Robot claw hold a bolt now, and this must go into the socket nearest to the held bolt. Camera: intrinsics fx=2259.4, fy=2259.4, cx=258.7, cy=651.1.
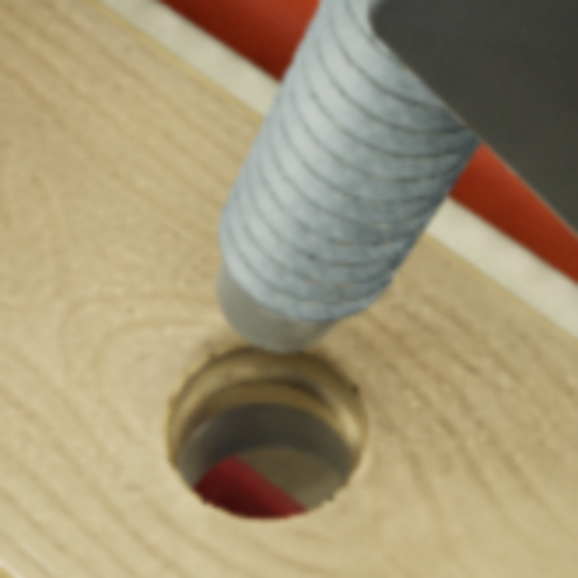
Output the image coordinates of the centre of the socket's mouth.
[265, 428]

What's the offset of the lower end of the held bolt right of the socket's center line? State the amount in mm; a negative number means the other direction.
0.6

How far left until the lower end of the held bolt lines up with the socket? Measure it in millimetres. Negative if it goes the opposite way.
0.6

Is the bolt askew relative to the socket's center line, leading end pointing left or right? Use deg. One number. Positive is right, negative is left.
-14.5

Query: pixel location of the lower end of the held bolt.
[275, 299]

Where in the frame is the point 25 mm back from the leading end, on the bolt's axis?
[392, 91]

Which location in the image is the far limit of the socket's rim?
[266, 341]

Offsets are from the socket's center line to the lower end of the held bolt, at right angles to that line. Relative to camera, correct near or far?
Near

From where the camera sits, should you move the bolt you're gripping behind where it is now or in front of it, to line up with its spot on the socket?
In front

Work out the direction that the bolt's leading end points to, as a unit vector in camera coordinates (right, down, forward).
[-0.25, 0.31, 0.92]

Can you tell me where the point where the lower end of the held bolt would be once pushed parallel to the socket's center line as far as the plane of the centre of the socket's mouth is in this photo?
[274, 375]

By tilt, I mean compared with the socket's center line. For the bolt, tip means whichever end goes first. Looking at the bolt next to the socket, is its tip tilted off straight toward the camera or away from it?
Its tip is tilted off away from the camera.

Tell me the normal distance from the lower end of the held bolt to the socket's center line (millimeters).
4.2 mm
